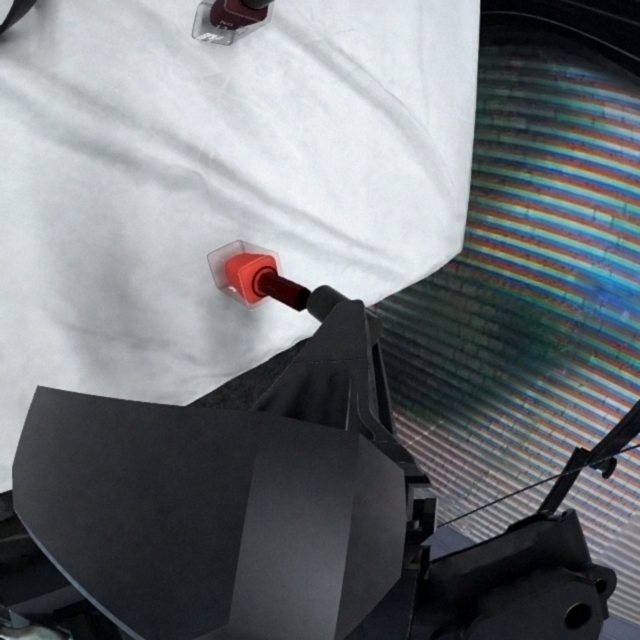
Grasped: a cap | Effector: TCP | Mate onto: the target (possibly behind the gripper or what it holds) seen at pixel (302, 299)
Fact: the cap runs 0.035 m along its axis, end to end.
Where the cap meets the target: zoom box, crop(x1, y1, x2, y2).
crop(260, 230, 360, 330)
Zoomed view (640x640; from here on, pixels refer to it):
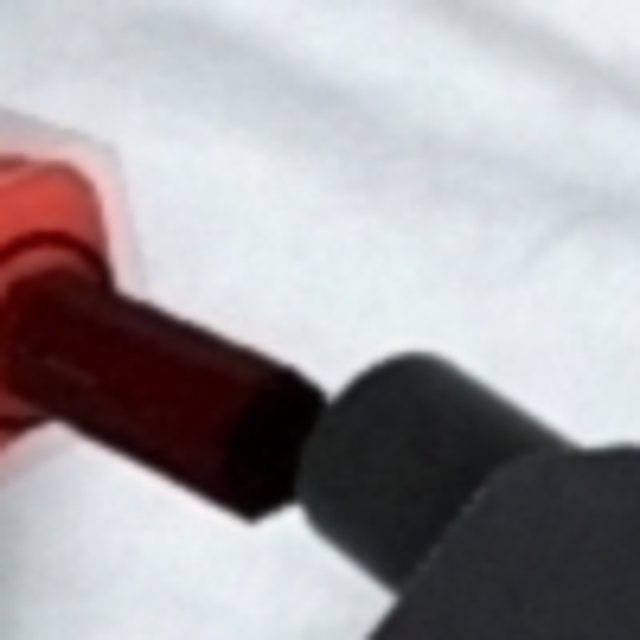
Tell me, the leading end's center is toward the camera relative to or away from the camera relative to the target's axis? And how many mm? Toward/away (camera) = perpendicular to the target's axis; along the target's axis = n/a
5.2 mm away
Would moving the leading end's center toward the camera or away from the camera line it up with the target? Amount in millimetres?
5.2 mm toward
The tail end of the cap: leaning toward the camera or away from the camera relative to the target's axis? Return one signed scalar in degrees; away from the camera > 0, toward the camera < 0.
-2
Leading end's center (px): (386, 451)
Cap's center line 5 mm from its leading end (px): (427, 479)
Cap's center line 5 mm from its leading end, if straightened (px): (432, 472)
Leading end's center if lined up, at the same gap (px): (326, 472)
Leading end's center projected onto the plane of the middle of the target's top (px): (331, 425)
